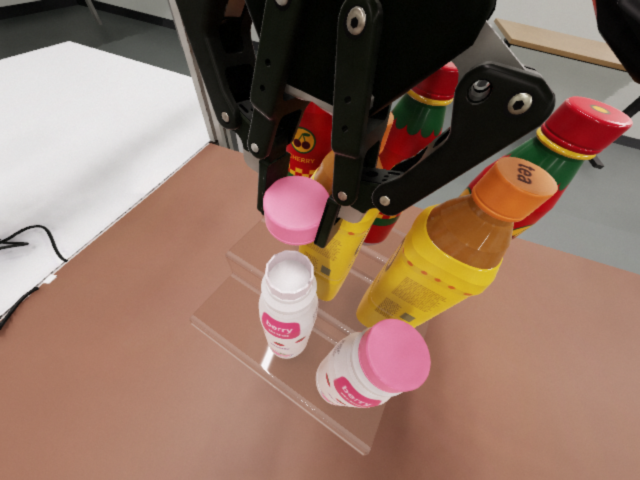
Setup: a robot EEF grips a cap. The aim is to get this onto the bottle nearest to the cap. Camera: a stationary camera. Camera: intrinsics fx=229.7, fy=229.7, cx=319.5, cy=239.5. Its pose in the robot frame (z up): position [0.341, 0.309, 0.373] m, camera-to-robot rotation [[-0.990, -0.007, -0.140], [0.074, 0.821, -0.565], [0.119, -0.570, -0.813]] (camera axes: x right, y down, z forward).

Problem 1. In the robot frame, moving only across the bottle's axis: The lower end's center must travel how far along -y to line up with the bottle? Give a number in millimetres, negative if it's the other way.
-21

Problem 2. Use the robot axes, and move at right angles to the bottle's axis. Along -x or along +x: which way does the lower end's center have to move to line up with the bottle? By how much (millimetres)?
+x, 4 mm

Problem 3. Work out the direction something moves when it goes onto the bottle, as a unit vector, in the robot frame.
[0.00, 0.00, -1.00]

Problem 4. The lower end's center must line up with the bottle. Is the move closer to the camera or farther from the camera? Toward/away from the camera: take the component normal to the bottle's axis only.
closer

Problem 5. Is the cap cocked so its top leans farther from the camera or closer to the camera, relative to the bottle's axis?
closer

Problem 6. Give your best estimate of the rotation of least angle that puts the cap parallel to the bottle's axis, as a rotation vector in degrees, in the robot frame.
[7, -1, 0]

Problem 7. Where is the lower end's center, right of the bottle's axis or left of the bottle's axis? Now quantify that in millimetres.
right, 3 mm

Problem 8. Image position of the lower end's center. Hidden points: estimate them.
(296, 218)

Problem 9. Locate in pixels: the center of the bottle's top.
(289, 270)

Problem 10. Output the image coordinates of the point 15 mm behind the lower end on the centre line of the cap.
(297, 204)

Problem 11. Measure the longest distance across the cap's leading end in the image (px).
62 px

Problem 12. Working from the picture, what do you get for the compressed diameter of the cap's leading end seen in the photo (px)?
52 px

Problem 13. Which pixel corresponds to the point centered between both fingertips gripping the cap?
(297, 221)

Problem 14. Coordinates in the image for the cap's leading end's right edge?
(327, 220)

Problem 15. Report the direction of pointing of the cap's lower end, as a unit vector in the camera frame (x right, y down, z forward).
[-0.11, 0.47, 0.88]

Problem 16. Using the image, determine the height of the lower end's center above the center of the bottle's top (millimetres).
31 mm

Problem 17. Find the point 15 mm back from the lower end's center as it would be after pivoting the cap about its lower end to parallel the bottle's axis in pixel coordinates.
(297, 202)

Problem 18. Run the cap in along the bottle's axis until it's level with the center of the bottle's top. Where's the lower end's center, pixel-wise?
(295, 244)
